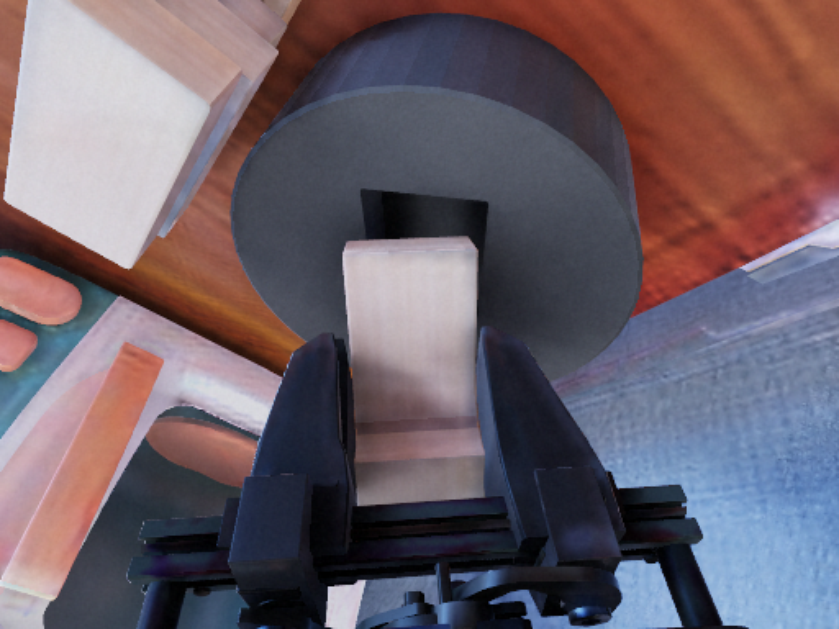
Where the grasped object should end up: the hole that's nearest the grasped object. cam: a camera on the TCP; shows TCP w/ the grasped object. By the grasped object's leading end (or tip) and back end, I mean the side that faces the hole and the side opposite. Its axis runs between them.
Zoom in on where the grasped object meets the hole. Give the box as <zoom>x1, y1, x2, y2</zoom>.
<zoom>180, 80, 660, 560</zoom>
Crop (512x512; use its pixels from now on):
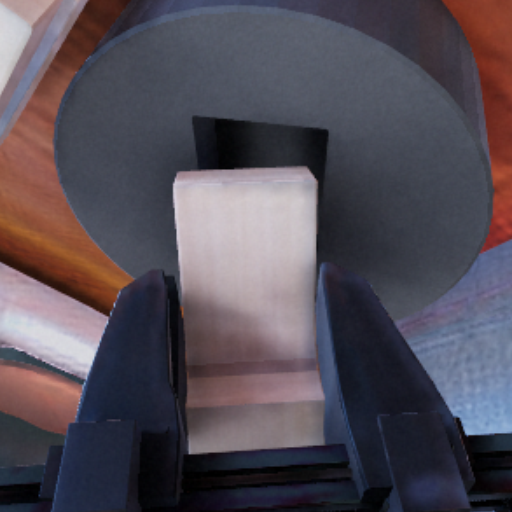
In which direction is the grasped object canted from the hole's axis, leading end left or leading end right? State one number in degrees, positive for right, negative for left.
-9
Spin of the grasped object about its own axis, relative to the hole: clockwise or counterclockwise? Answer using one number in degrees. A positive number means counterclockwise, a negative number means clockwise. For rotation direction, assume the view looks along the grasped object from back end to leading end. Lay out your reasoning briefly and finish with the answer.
Across its leading end, its midline runs from (186, 291) to (306, 285)
Matched to the hole, that would run from (186, 289) to (306, 287)
So it's rolled about 2° counterclockwise
So: +2
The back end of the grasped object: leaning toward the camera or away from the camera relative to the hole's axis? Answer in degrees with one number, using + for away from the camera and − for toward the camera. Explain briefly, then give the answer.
If it were straight, the grasped object would be seen about 55° from end-on
It's seen about 25° from end-on
Its back end leans 55 - 25 = 30° toward the camera, so its leading end points away from the camera
So: -30
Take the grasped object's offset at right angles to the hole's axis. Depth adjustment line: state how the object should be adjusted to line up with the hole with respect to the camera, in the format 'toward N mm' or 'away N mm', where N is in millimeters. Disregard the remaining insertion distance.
toward 5.2 mm
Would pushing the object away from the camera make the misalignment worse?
Yes
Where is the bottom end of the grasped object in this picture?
(246, 288)
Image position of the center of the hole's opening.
(261, 219)
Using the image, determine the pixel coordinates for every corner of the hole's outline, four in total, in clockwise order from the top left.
(191, 115), (329, 129), (312, 296), (213, 281)
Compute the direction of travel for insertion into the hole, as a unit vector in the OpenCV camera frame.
[0.19, -0.75, 0.64]
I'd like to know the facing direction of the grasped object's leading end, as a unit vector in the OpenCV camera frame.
[-0.07, -0.36, 0.93]
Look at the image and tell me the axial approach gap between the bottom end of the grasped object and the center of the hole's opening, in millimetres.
18.8 mm
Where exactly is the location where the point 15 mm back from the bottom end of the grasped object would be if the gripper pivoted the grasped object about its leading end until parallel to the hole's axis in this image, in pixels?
(233, 340)
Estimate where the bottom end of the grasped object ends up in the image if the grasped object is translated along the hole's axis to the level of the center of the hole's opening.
(261, 232)
